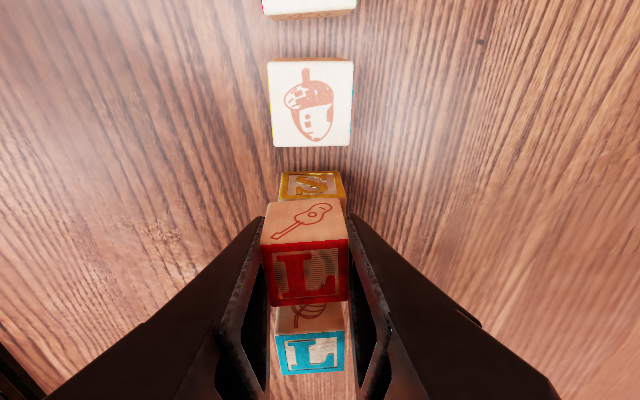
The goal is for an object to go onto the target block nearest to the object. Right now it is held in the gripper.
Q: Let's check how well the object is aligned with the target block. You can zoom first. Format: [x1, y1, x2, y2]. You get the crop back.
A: [210, 140, 390, 320]
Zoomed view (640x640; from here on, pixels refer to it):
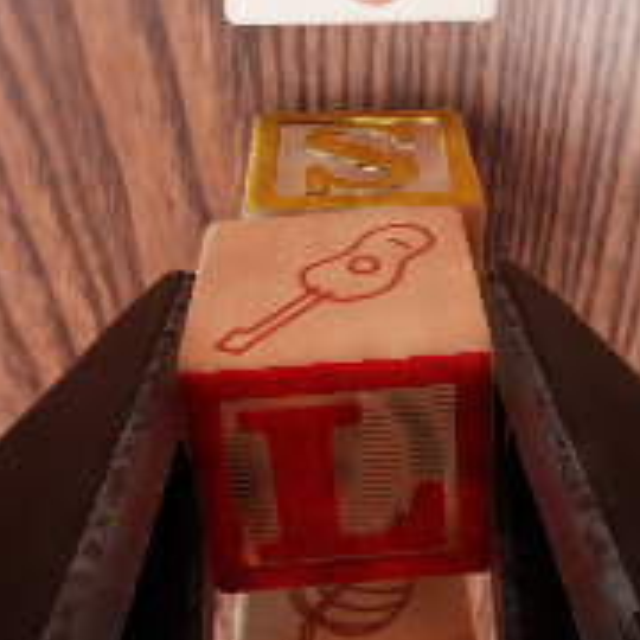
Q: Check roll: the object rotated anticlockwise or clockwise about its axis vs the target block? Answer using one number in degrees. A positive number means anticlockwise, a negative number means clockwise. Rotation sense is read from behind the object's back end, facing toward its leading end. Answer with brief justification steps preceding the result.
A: Across its leading end, its midline runs from (221, 322) to (460, 305)
Matched to the target block, that would run from (221, 318) to (460, 309)
So it's rolled about 3° anticlockwise
Answer: +3
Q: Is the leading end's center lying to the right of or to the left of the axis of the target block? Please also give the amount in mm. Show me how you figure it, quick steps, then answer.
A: Leading end at (341, 313), target block at (366, 309)
Gap along the axis ≈ 1.9 mm
Pushed straight on, it lands at (341, 305)
Its miss has a component of 25.0 px to the left
Scale that way ≈ 7.89 px/mm
Offset = 25.0 / 7.89 = 3.2 mm
Answer: left, 3.2 mm
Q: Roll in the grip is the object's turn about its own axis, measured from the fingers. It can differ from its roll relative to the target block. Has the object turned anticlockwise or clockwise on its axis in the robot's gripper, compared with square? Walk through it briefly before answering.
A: Across its leading end, its midline runs from (221, 322) to (460, 305)
Square in the fingers, that would run from (221, 318) to (460, 309)
So it's rolled about 2° anticlockwise
Answer: anticlockwise
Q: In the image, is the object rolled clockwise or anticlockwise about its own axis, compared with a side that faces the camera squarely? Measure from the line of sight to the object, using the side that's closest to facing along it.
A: anticlockwise
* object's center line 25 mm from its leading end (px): (344, 450)
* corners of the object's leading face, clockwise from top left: (205, 217), (458, 199), (462, 399), (236, 416)
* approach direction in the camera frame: [-0.06, -0.49, 0.87]
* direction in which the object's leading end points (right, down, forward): [-0.06, -0.47, 0.88]
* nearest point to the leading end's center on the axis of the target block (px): (367, 318)
